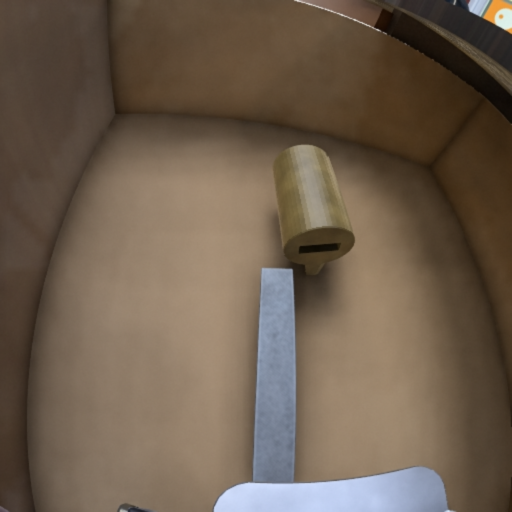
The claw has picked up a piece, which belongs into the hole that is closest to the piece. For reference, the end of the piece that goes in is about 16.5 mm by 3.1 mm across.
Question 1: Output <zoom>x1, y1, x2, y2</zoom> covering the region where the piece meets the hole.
<zoom>160, 170, 370, 380</zoom>
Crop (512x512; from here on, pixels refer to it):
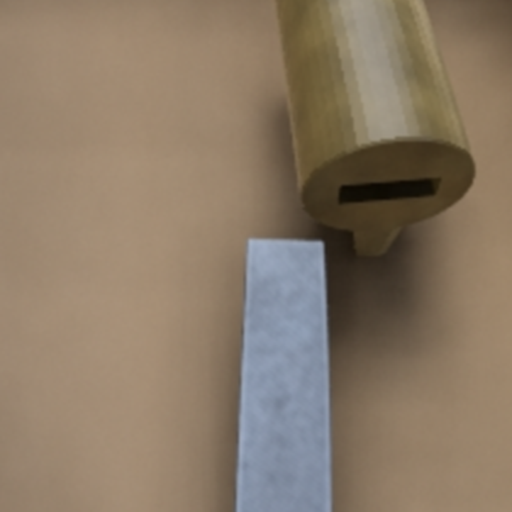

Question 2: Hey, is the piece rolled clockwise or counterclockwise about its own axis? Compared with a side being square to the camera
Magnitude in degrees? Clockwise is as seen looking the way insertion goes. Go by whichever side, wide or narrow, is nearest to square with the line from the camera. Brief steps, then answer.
Across its leading end, its midline runs from (246,240) to (323,243)
Square to the camera, that would run from (246,242) to (323,241)
So it's rolled about 5° clockwise
Answer: 5° clockwise

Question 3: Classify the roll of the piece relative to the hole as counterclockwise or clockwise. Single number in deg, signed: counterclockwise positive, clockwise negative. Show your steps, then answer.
Across its leading end, its midline runs from (246,240) to (323,243)
Matched to the hole, that would run from (246,242) to (323,241)
So it's rolled about 5° clockwise
Answer: -5

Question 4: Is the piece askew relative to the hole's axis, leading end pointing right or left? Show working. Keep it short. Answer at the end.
Leading end at (285,242)
30 mm back along its center line: (284,389)
If it were straight, that would be at (299,389)
The difference has a component of 14.5 px left
At about 5.46 px/mm, that's 14.5 / 5.46 = 2.7 mm
Its back end leans asin(2.7 / 30) = 5° that way, so its leading end points right
Answer: right

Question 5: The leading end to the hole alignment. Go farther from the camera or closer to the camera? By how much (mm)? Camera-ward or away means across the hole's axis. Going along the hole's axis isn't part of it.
1.1 mm closer
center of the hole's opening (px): (389,190)
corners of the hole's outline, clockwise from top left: (340,185), (442,177), (435,195), (337,204)
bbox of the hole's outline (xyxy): [337, 177, 442, 204]
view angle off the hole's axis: 61°
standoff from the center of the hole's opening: 7.3 mm
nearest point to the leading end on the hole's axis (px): (395,223)
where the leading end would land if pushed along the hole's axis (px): (281,210)
